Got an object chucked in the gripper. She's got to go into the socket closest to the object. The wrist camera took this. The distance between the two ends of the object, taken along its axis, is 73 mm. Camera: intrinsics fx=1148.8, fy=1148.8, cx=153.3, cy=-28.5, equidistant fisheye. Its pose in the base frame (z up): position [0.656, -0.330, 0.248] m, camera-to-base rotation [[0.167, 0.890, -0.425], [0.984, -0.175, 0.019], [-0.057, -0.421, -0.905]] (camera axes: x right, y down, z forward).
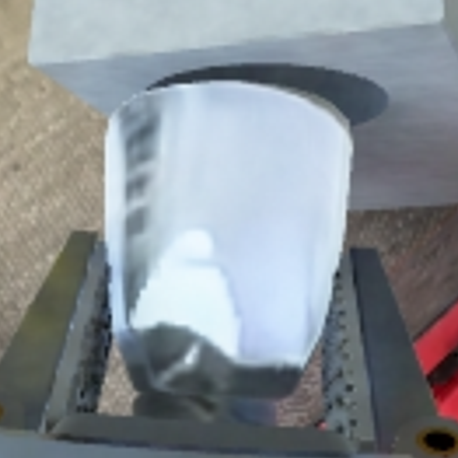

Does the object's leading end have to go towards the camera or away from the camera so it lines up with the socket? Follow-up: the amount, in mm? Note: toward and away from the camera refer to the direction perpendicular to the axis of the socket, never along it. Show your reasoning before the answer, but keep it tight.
Leading end at [228, 116], socket at [264, 103]
Gap along the axis ≈ 2.9 mm
Pushed straight in, it lands at [229, 101]
Its miss has a component of 1.3 px towards the camera
Scale that way ≈ 1.77 px/mm
Offset = 1.3 / 1.77 = 0.7 mm
Final answer: away, 0.7 mm

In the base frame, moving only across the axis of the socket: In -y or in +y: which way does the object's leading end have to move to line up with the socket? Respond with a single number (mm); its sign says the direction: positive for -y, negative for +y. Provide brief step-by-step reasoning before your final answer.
Move right ≈ 6.3 mm, along [0.23, 0.97, 0.01]
Move away from the camera ≈ 0.7 mm, along [0.00, 0.01, -1.00]
y: 6.3 × 0.97 + 0.7 × 0.01 = 6.1 mm
Final answer: -6.1

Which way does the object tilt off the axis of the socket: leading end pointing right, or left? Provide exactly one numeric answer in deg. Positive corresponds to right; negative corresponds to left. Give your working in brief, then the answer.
Leading end at [228, 116]
50 mm back along its center line: [216, 399]
If it were straight, that would be at [215, 399]
The difference has a component of 1.1 px right
At about 6.03 px/mm, that's 1.1 / 6.03 = 0.2 mm
Its rear end leans asin(0.2 / 50) = 0° that way
Final answer: 0

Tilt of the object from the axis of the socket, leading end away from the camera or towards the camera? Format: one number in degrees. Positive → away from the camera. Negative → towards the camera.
+1

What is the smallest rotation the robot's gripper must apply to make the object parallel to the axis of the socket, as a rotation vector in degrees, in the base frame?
[0, 1, 0]

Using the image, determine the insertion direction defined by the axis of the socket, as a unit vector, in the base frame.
[-0.97, 0.23, 0.00]

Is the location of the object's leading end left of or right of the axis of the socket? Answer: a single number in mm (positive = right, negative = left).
-6.3

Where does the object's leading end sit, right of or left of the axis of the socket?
left

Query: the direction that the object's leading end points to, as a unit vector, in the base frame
[-0.97, 0.23, -0.01]

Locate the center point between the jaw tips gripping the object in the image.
[219, 305]

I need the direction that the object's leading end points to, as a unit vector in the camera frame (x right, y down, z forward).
[0.06, -0.90, 0.43]

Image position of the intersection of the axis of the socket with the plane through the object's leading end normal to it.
[264, 118]
